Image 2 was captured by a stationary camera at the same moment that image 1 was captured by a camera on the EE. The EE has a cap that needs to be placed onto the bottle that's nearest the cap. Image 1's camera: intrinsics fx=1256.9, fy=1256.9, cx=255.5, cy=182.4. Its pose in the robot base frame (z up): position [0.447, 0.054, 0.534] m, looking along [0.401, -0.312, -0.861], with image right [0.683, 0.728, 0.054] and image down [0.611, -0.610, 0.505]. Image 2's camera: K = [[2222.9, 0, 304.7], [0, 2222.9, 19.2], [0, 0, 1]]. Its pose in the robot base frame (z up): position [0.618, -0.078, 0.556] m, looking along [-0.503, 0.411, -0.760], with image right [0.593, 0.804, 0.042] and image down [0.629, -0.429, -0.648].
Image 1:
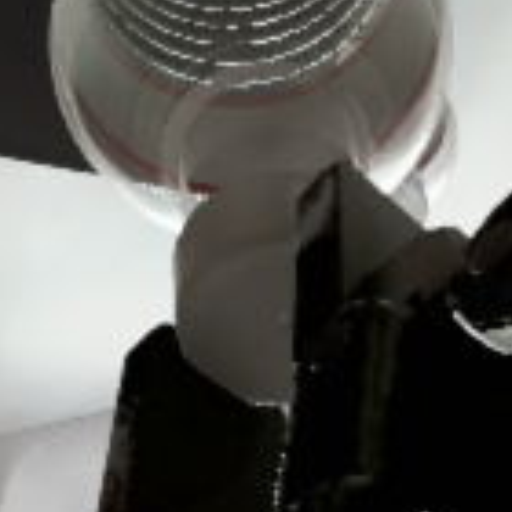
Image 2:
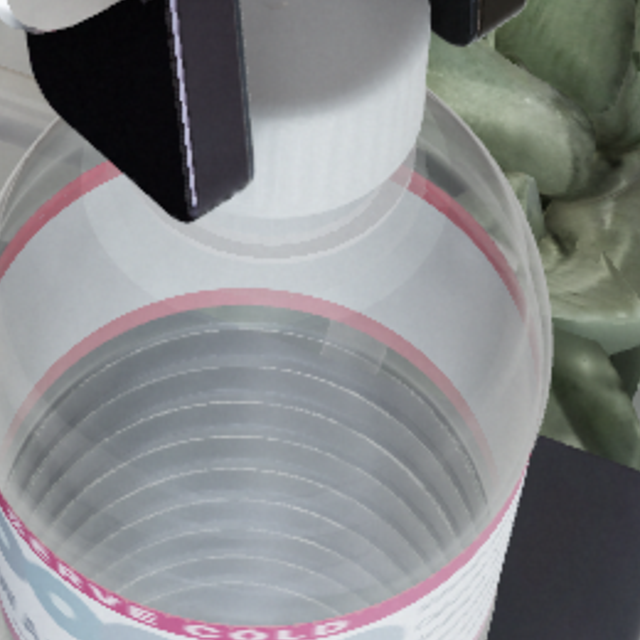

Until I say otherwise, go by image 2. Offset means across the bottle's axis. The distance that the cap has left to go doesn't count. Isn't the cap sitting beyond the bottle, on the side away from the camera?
No
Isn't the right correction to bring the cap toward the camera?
No
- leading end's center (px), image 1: [279, 264]
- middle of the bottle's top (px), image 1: [267, 159]
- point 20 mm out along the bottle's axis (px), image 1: [277, 239]
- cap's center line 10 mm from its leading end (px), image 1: [284, 310]
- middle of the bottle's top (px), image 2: [269, 132]
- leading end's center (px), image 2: [271, 93]
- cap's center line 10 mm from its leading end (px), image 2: [274, 20]
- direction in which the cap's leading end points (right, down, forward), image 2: [-0.04, 0.66, 0.75]
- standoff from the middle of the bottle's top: 14.9 mm
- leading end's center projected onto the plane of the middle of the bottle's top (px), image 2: [266, 191]
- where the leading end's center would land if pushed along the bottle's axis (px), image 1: [271, 204]
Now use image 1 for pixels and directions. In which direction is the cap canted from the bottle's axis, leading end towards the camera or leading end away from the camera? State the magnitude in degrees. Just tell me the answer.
away, 1°
